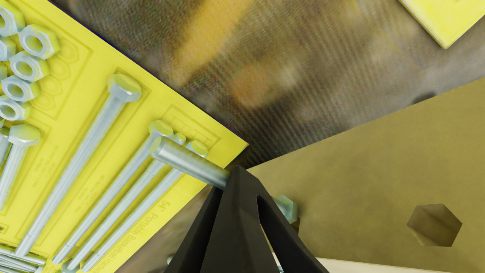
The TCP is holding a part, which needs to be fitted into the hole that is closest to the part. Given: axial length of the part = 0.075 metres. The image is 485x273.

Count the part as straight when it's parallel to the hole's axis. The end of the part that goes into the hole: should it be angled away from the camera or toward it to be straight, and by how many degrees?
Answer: Toward the camera, 17°

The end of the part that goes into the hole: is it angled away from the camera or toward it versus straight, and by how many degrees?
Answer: Away from the camera, 17°

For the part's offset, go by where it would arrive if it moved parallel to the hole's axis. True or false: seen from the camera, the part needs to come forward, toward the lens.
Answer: True

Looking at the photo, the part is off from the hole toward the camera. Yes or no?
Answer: No

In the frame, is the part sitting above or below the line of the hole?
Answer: Above

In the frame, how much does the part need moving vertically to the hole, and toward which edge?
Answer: 5.9 mm, toward the bottom edge

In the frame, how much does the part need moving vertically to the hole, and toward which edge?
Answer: 5.9 mm, toward the bottom edge
